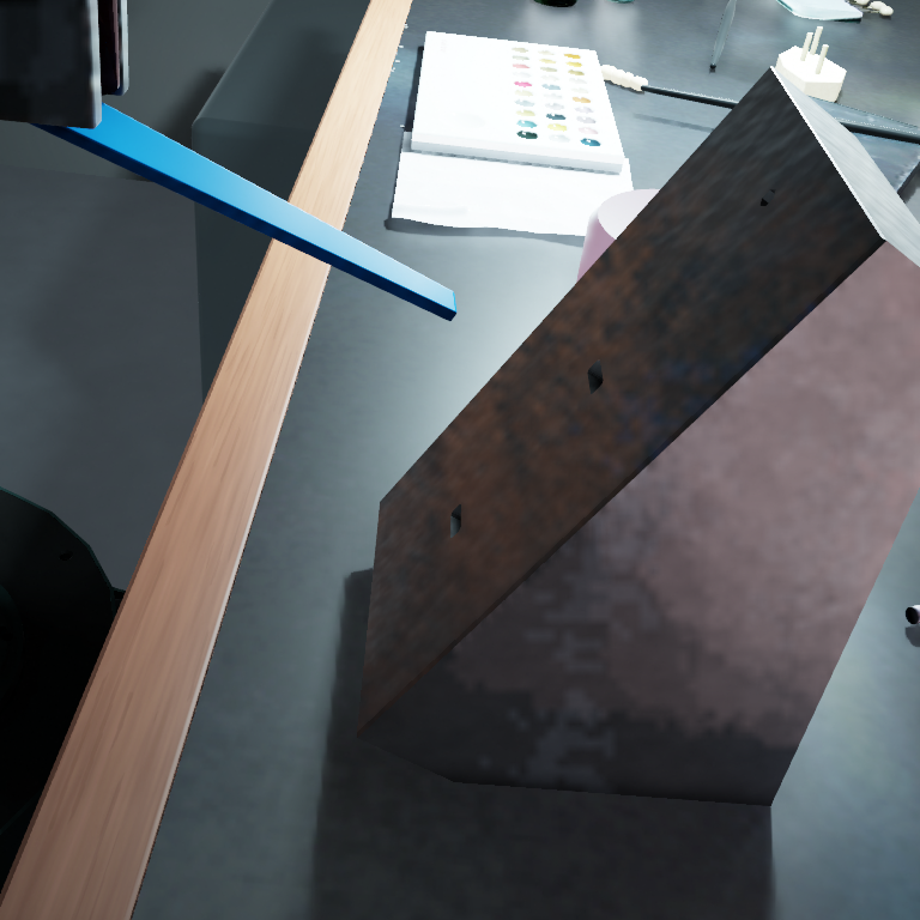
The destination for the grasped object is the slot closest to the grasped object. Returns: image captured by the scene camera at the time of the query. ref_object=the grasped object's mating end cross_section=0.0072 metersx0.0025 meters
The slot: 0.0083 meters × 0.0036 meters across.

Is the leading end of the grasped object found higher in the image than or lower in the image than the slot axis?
lower

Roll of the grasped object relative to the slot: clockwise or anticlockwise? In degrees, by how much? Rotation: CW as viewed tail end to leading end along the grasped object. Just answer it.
9° clockwise

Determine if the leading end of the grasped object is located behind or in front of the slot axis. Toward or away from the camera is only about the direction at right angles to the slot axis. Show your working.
Leading end at (455, 308), slot at (595, 376)
Gap along the axis ≈ 29.7 mm
Pushed straight in, it lands at (582, 389)
Its miss has a component of 3.3 px away from the viewer
Scale that way ≈ 2.21 px/mm
Offset = 3.3 / 2.21 = 1.5 mm
Final answer: behind

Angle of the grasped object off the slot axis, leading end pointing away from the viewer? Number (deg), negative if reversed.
-1

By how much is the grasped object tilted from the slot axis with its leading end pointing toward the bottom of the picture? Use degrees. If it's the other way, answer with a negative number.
-6

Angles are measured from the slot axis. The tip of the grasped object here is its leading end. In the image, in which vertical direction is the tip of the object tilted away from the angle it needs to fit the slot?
Up
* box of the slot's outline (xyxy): [587, 358, 603, 395]
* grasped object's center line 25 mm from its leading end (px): (329, 244)
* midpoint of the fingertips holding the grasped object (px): (54, 97)
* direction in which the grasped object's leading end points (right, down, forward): [0.86, 0.39, 0.32]
